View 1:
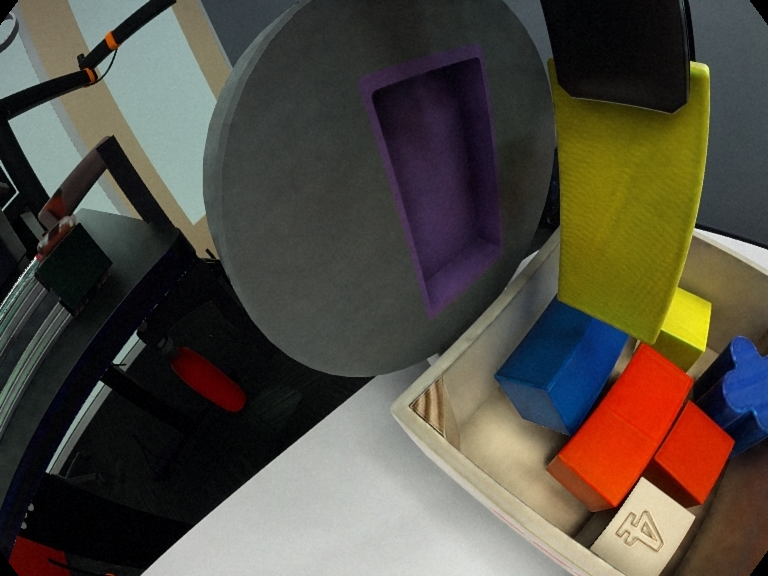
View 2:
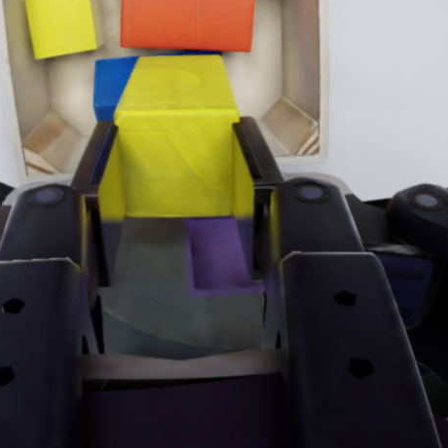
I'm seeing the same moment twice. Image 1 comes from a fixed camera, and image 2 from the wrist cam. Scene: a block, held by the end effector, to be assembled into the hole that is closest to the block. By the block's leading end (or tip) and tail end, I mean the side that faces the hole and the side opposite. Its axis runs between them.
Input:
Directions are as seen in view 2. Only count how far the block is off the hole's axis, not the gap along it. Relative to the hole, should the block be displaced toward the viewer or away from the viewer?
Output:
Away from the viewer

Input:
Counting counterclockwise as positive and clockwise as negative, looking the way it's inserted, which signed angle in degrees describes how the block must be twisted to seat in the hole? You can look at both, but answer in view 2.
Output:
3°

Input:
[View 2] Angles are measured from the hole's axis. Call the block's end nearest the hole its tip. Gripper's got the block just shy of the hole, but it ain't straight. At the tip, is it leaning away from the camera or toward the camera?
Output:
Away

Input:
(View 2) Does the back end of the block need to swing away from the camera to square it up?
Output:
Yes

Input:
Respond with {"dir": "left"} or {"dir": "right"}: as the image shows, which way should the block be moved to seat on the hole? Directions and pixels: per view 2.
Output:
{"dir": "right"}

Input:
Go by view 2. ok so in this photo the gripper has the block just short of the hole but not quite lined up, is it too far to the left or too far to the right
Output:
too far to the left

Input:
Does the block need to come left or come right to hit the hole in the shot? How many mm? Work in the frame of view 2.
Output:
Right, 18.7 mm
